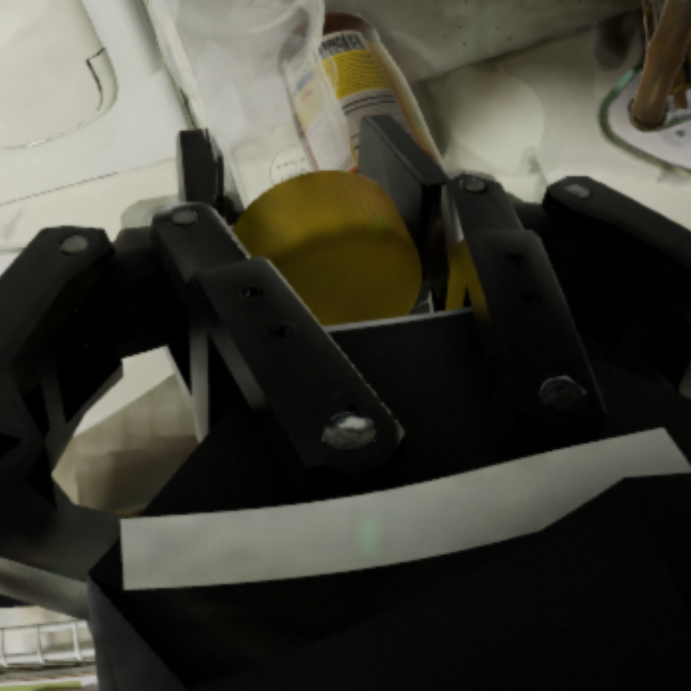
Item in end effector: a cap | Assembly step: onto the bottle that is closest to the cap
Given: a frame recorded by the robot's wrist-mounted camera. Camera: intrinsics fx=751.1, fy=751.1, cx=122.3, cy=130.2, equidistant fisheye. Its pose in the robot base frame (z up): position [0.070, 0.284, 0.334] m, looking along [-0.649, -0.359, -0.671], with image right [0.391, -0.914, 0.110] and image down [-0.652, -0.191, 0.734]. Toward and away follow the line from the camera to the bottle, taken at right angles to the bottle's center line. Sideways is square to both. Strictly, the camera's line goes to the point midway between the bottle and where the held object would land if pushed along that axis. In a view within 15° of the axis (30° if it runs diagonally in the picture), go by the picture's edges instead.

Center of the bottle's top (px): (285, 157)
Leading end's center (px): (314, 242)
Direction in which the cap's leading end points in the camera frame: [-0.02, -0.51, 0.86]
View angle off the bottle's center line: 53°
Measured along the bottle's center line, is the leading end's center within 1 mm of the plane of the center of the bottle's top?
No
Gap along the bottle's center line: 1.74 cm
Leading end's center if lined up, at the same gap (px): (307, 227)
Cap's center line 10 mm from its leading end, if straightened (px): (327, 286)
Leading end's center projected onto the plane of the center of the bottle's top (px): (292, 174)
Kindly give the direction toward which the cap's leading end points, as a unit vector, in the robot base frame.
[-0.23, -0.19, -0.95]
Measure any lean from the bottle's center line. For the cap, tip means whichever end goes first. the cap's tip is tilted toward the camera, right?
no
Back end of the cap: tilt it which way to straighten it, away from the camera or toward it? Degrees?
Away from the camera, 18°
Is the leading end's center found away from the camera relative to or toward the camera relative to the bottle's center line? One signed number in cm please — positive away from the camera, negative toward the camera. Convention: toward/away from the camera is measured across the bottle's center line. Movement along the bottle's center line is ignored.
0.63
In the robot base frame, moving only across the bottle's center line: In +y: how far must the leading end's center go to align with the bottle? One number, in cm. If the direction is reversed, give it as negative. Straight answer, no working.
0.46
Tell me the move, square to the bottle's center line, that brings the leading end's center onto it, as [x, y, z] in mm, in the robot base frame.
[4.3, 4.6, 0.0]
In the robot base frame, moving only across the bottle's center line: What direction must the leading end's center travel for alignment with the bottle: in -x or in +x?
+x
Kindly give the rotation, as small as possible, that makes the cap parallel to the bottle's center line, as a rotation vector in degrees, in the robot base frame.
[11, -14, 0]
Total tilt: 18°
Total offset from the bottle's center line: 0.63 cm
